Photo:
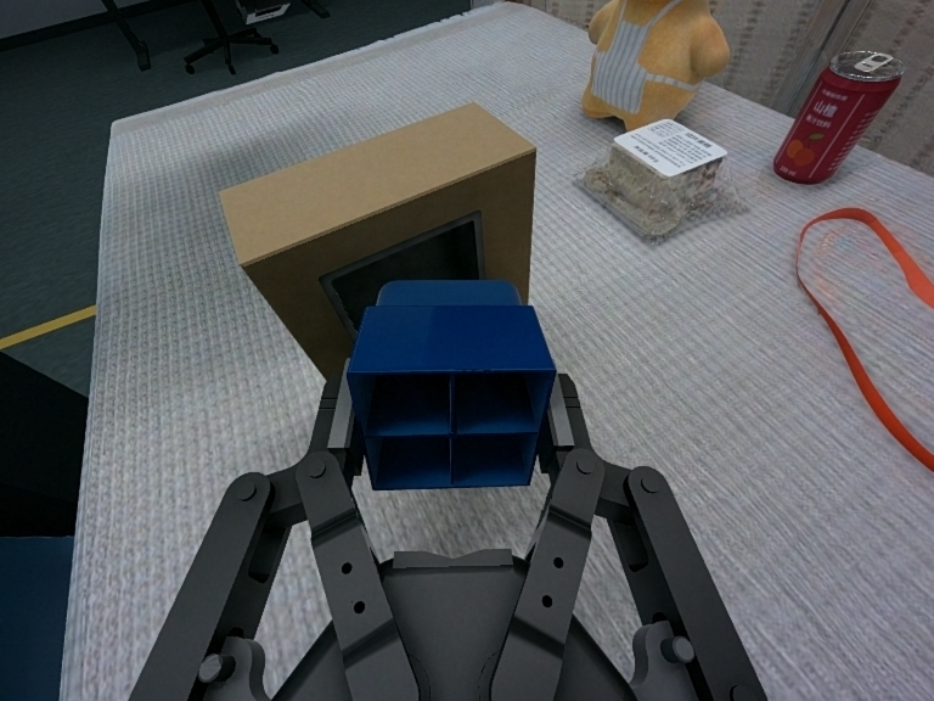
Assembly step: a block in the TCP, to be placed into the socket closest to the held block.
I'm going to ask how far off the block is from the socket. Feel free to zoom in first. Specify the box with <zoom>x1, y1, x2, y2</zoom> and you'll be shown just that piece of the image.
<zoom>280, 140, 620, 480</zoom>
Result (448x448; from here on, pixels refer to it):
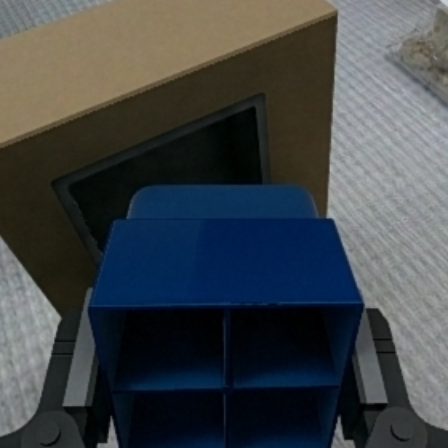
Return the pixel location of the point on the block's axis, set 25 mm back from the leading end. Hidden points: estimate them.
(224, 308)
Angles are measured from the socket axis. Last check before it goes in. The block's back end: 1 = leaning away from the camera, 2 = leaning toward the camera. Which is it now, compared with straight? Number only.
2
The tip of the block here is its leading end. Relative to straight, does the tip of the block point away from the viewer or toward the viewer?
away
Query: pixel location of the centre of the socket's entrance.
(184, 214)
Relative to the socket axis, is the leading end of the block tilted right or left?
Right
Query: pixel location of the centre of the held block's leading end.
(223, 260)
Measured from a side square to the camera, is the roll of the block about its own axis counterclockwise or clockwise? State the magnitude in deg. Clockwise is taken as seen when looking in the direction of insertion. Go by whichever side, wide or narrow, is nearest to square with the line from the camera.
Clockwise, 1°
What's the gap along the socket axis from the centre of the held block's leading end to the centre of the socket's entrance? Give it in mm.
19 mm
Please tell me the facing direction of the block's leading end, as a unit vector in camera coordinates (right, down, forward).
[-0.05, -0.63, 0.78]
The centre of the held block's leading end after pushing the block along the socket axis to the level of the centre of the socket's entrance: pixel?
(200, 225)
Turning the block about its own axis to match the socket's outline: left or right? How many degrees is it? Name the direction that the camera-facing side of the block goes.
Left, 11°
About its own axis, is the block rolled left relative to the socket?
No
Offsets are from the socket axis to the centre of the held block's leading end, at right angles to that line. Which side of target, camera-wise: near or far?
Far.
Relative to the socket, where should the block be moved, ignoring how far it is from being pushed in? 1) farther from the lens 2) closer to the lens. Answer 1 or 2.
2
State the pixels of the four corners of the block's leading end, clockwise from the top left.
(127, 184), (317, 184), (300, 321), (145, 323)
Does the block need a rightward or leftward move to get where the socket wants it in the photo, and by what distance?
Leftward, 2 mm
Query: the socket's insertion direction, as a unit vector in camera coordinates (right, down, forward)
[-0.48, -0.69, 0.54]
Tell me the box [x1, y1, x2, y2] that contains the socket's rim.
[65, 104, 267, 302]
